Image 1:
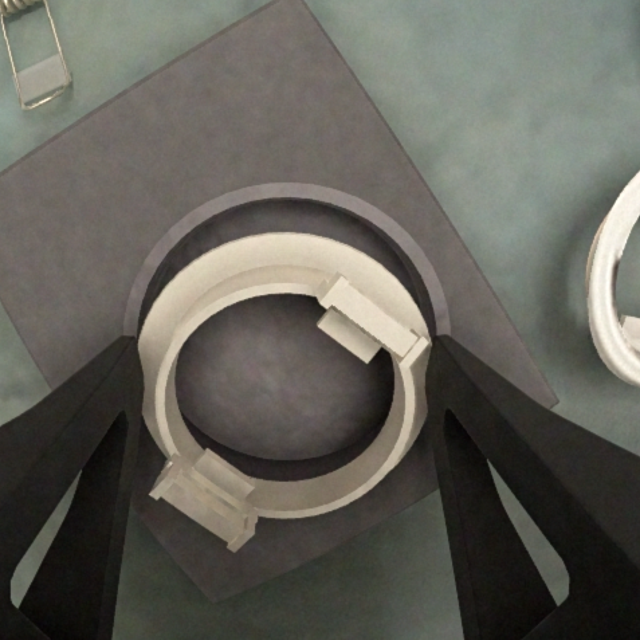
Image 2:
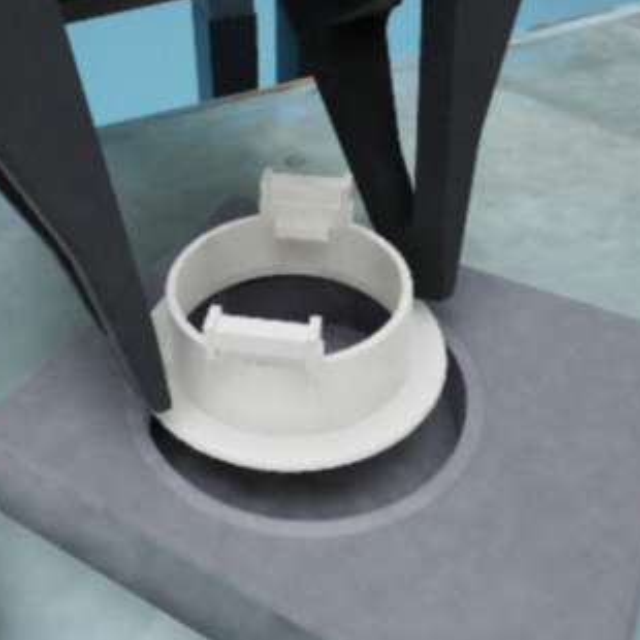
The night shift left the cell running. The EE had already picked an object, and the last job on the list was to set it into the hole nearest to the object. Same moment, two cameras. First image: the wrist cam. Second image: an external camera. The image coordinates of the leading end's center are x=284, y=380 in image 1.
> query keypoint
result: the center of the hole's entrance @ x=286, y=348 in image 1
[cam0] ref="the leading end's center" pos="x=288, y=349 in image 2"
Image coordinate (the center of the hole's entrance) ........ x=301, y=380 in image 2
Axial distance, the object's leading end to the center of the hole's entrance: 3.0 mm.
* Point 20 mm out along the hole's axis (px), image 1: x=287, y=372
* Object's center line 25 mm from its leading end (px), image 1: x=285, y=423
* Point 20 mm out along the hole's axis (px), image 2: x=303, y=305
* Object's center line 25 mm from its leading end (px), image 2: x=287, y=249
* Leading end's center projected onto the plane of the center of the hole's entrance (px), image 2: x=288, y=359
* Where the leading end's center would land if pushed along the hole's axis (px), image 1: x=284, y=376

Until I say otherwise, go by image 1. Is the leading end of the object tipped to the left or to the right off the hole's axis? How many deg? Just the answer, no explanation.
0°

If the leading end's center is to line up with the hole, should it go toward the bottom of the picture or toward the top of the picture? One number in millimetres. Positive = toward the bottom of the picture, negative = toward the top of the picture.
-6.2

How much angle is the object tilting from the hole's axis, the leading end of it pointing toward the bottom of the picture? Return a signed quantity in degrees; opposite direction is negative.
-1

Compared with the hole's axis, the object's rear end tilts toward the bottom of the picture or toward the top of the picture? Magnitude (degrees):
Down, 1°
